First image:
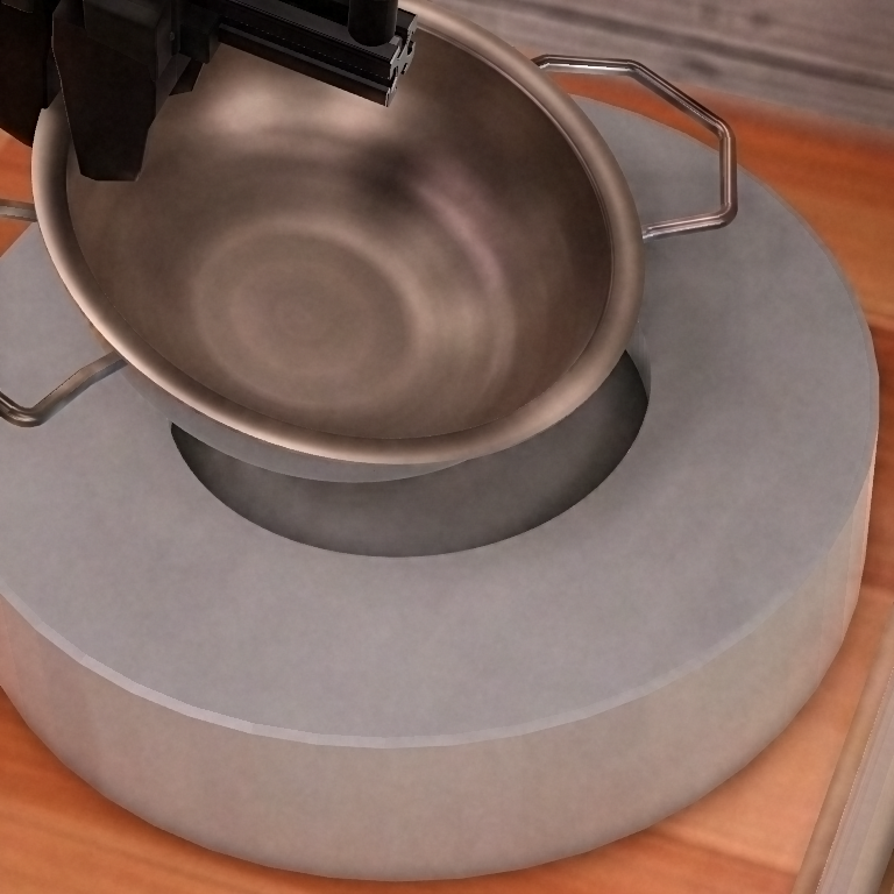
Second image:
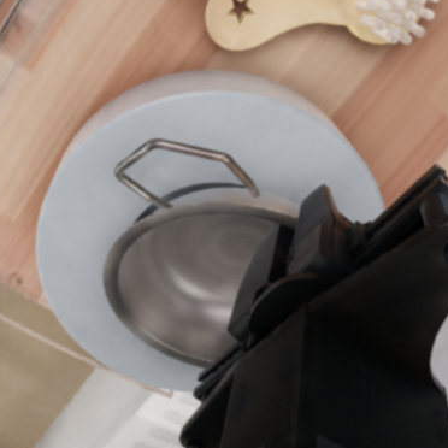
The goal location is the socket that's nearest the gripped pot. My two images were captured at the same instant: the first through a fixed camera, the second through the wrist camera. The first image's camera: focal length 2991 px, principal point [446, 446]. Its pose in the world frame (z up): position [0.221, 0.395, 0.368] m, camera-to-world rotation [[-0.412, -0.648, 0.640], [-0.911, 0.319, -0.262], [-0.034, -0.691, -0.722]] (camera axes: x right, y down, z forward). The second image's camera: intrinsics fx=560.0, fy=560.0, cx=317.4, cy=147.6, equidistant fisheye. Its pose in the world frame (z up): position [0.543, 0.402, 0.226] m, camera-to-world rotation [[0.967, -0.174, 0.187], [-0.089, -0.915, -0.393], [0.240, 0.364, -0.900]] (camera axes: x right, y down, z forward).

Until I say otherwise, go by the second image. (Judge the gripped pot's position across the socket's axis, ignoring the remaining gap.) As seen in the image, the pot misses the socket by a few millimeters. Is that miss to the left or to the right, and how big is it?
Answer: To the right, 11.7 mm

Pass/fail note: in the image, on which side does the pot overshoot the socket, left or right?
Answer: Right

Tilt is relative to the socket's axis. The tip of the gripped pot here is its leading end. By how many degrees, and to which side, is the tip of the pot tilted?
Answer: 14° to the right

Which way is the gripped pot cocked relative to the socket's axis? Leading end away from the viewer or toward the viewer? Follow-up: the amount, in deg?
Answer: 13° toward

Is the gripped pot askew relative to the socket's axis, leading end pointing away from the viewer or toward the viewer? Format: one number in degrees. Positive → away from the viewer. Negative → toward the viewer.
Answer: -13

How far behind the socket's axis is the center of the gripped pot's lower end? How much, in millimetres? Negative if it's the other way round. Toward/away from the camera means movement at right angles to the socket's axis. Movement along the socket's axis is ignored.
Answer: -12.8
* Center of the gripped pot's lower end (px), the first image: [302, 320]
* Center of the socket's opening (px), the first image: [407, 374]
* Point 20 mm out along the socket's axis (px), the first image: [401, 282]
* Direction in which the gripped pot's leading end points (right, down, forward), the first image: [-0.26, 0.57, 0.78]
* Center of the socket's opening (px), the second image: [215, 267]
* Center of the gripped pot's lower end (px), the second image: [240, 245]
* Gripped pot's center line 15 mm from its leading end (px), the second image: [237, 274]
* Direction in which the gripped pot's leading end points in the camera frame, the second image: [-0.02, -0.58, 0.81]
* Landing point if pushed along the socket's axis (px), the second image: [238, 236]
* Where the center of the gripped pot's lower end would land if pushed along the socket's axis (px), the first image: [305, 352]

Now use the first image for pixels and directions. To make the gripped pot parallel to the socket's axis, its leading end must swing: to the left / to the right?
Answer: Right

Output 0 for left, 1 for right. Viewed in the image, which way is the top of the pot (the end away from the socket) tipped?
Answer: 1

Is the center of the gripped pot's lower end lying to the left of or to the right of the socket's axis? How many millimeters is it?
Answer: 15.9 mm left
